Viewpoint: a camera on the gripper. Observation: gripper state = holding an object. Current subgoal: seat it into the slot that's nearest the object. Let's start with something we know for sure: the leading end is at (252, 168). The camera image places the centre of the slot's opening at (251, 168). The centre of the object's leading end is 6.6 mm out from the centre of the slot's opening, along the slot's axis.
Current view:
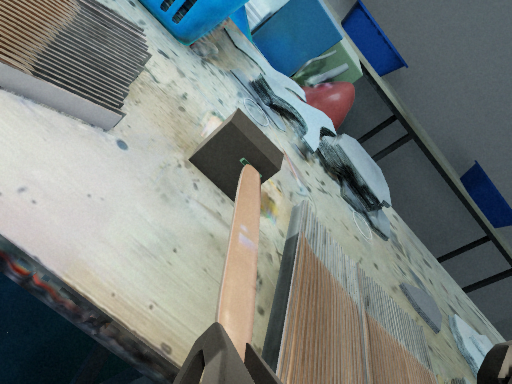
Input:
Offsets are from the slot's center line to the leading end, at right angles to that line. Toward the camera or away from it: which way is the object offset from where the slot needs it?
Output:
Toward

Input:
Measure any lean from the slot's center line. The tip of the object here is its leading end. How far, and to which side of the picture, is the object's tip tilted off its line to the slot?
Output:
6° to the left

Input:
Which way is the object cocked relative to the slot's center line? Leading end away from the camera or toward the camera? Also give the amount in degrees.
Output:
away, 6 degrees

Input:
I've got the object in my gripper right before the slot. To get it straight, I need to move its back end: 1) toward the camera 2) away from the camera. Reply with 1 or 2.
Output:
2

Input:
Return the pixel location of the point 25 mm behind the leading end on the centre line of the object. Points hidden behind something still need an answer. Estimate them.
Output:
(250, 181)

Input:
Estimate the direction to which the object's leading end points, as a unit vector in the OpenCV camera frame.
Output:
[0.04, -0.47, 0.88]

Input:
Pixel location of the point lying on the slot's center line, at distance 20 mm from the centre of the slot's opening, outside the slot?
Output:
(246, 179)

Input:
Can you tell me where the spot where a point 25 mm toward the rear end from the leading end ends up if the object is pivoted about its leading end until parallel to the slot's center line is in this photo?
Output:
(246, 183)

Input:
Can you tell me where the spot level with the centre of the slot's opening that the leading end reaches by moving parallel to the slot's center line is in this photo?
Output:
(253, 165)
